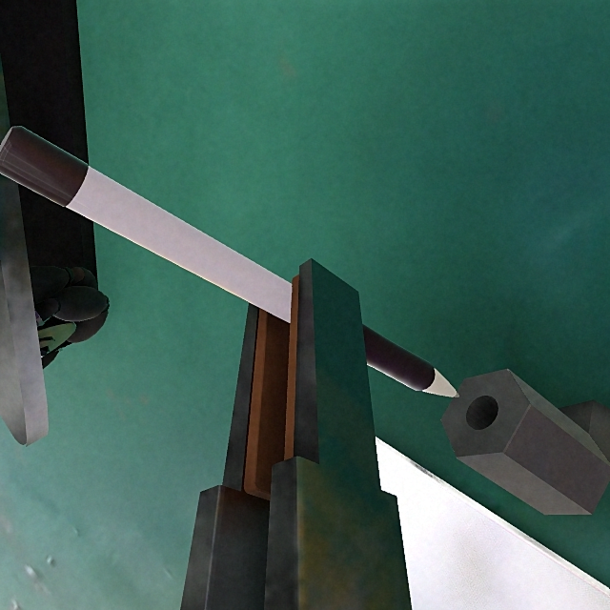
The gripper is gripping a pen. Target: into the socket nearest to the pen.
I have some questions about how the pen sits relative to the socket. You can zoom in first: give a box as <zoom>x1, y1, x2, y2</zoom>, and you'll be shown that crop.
<zoom>390, 320, 550, 480</zoom>
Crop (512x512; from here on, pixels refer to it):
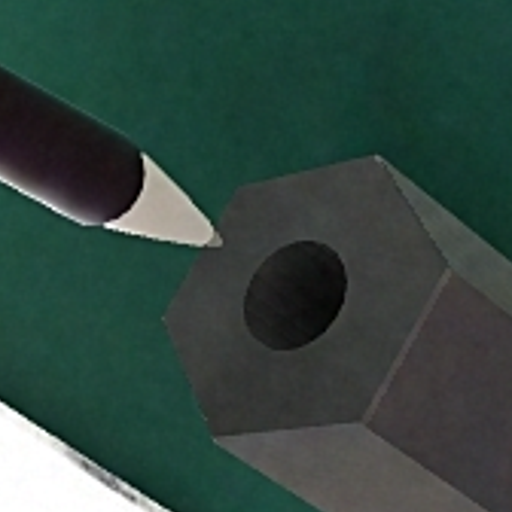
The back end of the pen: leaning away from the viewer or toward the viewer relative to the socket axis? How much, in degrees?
13° toward
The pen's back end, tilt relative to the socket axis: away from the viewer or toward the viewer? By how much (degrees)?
13° toward
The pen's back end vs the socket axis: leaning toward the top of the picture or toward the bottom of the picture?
down
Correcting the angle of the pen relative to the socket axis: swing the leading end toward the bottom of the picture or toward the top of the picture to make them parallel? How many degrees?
4° down
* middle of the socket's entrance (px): x=293, y=294
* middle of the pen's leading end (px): x=219, y=242
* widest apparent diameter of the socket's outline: 119 px
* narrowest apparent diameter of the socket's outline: 92 px
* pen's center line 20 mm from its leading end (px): x=106, y=180
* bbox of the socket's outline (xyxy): [243, 240, 346, 350]
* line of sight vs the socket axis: 44°
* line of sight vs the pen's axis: 34°
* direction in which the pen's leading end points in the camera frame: [0.70, 0.39, 0.60]
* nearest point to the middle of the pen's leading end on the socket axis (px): x=219, y=240
